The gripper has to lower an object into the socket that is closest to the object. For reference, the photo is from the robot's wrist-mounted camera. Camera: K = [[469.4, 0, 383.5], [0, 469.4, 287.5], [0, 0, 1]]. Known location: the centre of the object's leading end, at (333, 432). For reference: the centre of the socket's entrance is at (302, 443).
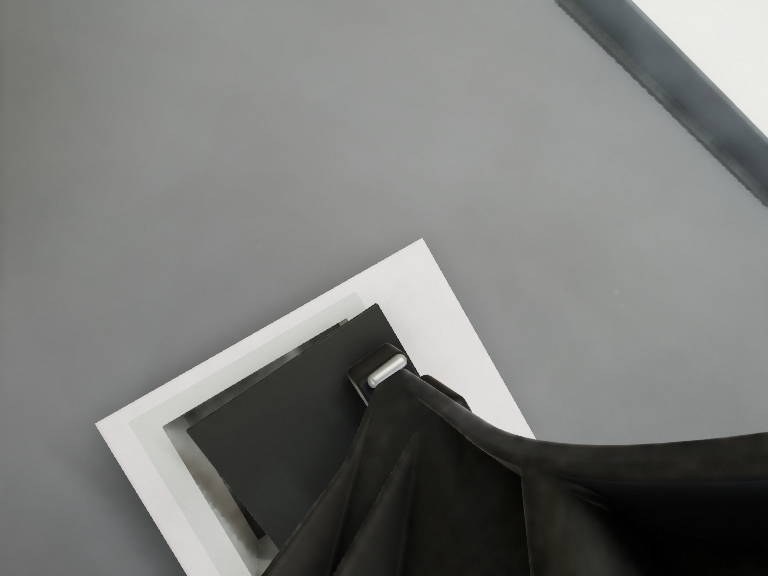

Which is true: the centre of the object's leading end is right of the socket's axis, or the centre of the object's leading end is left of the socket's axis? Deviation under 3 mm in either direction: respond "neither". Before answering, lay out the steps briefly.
Leading end at (333, 432), socket at (302, 443)
Gap along the axis ≈ 13.6 mm
Pushed straight in, it lands at (329, 424)
Its miss has a component of 26.5 px right
Scale that way ≈ 2.77 px/mm
Offset = 26.5 / 2.77 = 9.6 mm
Answer: right

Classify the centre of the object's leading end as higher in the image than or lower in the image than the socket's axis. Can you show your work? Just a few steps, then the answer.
Leading end at (333, 432), socket at (302, 443)
Gap along the axis ≈ 13.6 mm
Pushed straight in, it lands at (329, 424)
Its miss has a component of 17.7 px up in the image
Scale that way ≈ 2.81 px/mm
Offset = 17.7 / 2.81 = 6.3 mm
Answer: higher

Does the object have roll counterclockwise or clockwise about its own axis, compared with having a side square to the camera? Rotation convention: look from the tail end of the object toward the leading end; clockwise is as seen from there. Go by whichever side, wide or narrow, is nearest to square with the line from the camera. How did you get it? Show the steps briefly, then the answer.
Across its leading end, its midline runs from (241, 499) to (417, 372)
Square to the camera, that would run from (237, 494) to (419, 377)
So it's rolled about 4° counterclockwise
Answer: counterclockwise

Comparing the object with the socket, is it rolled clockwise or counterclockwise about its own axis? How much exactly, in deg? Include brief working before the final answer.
Across its leading end, its midline runs from (241, 499) to (417, 372)
Matched to the socket, that would run from (237, 495) to (419, 376)
So it's rolled about 3° counterclockwise
Answer: counterclockwise, 3°

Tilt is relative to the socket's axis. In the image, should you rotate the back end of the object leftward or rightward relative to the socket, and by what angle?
Leftward, 7°

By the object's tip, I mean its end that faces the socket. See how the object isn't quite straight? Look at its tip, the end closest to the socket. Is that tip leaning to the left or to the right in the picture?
Left

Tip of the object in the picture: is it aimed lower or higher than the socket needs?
higher
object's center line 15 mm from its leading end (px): (344, 451)
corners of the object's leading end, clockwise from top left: (186, 429), (375, 302), (454, 435), (291, 563)
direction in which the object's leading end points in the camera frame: [-0.33, -0.10, 0.94]
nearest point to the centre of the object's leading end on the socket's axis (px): (304, 453)
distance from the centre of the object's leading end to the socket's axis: 11.4 mm
